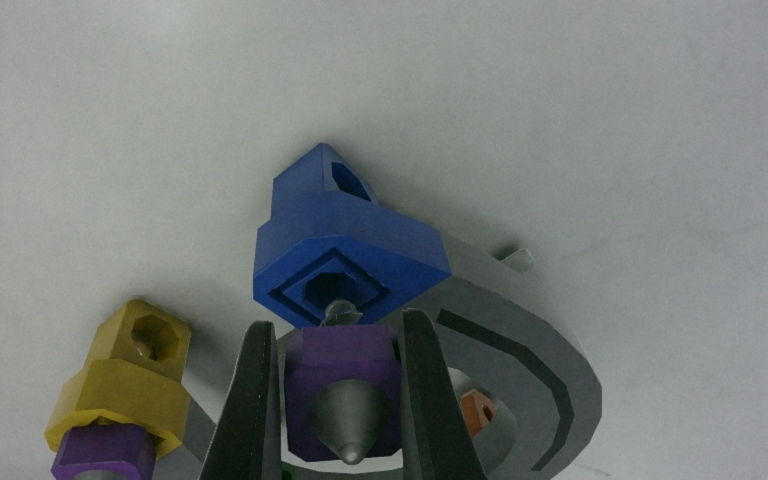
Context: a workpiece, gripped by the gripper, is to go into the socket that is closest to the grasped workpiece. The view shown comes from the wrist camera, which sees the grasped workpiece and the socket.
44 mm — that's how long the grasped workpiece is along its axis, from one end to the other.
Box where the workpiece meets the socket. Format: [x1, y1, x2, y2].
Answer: [200, 220, 430, 450]
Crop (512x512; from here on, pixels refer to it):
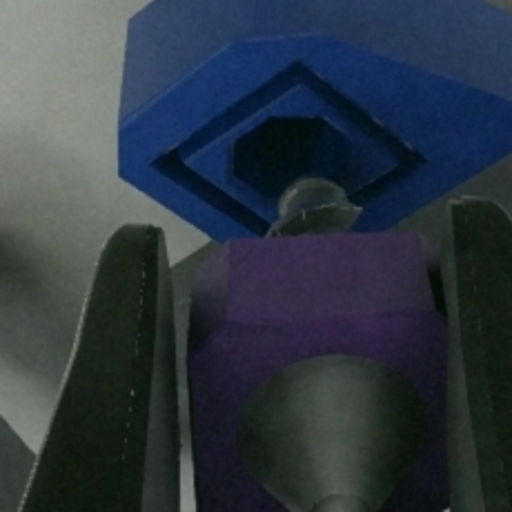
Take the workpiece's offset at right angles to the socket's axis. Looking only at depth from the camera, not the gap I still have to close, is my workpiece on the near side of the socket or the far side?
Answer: It's on the far side.
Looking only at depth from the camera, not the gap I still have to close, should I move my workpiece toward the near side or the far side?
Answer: Toward the near side.
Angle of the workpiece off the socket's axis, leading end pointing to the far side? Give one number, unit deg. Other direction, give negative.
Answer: 17
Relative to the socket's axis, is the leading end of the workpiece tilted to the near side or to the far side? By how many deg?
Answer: 17° to the far side
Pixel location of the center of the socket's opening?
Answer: (293, 164)
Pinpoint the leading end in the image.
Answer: (312, 194)
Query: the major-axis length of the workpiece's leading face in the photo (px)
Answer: 62
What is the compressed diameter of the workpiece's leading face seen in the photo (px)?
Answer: 53
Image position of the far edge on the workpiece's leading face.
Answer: (314, 220)
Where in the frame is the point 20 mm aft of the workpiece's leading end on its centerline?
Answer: (322, 315)
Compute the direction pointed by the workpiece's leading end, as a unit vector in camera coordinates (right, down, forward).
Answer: [-0.12, -0.41, 0.91]
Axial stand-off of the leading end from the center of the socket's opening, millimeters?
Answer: 1.9 mm
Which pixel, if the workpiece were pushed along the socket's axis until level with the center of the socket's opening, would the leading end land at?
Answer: (311, 180)
